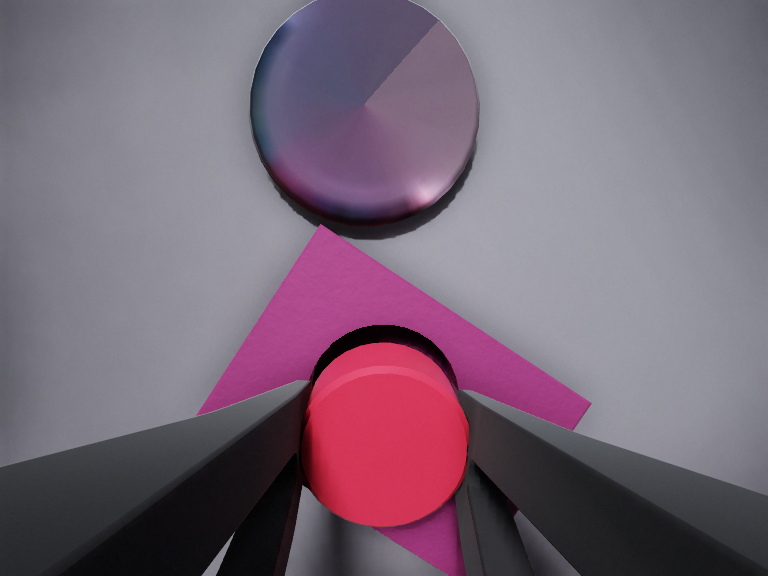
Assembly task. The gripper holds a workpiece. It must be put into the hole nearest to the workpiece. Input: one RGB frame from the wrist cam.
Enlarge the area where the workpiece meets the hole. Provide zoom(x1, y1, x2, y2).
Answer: zoom(190, 280, 480, 570)
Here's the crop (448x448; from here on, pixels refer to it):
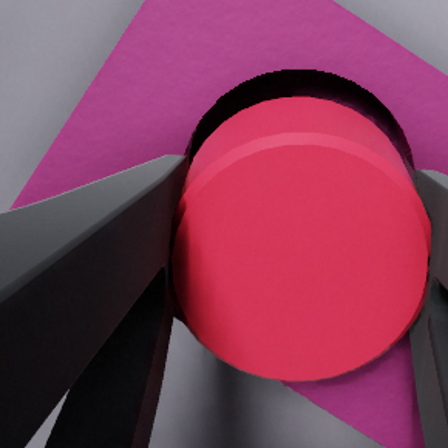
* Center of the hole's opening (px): (298, 186)
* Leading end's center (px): (297, 207)
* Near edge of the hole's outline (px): (290, 68)
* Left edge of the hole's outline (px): (179, 194)
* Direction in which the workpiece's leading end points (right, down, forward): [-0.03, -0.16, 0.99]
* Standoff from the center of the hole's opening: 3 mm
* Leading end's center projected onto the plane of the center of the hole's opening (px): (296, 198)
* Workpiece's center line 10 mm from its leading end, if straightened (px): (299, 238)
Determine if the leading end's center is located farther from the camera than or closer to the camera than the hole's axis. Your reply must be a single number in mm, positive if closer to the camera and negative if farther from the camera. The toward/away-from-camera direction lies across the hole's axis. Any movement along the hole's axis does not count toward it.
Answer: -2
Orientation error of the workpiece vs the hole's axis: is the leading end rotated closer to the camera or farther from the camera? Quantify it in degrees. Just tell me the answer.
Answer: Closer, 6°
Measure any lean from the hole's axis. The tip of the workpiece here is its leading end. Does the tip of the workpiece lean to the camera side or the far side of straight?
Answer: It leans to the camera side, by 6°.
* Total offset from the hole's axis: 2 mm
